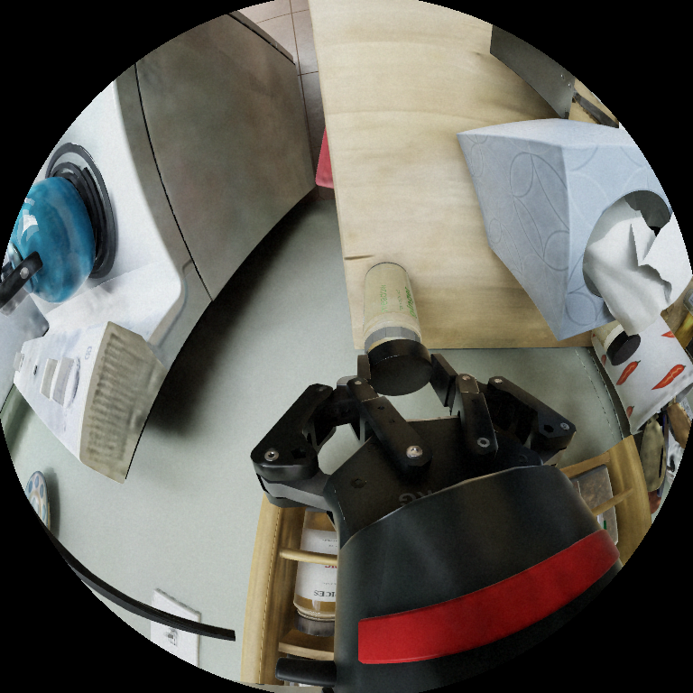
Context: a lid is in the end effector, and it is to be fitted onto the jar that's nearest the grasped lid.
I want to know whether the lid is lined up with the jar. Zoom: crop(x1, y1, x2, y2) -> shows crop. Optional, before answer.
crop(340, 300, 440, 400)
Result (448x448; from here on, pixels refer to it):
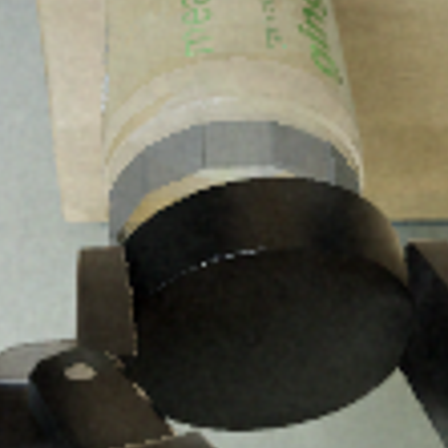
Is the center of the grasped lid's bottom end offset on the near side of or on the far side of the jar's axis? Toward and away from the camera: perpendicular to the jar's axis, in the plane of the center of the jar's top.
far side
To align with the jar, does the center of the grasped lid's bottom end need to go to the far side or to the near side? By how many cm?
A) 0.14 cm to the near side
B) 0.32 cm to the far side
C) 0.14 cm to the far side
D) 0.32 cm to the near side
D
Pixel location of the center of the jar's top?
(237, 250)
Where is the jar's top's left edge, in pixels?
(108, 259)
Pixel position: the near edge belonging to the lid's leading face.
(249, 176)
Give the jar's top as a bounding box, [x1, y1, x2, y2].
[110, 160, 365, 326]
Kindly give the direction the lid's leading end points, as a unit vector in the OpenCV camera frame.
[0.01, -0.72, 0.69]
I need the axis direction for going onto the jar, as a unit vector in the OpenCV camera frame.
[0.08, -0.74, 0.67]
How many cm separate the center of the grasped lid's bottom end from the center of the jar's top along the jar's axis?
0.42 cm
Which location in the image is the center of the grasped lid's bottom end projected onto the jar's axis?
(239, 270)
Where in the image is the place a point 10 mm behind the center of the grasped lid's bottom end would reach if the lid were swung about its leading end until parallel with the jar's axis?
(259, 331)
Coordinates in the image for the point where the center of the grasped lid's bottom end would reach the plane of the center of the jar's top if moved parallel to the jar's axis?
(254, 261)
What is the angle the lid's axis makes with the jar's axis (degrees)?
4 degrees
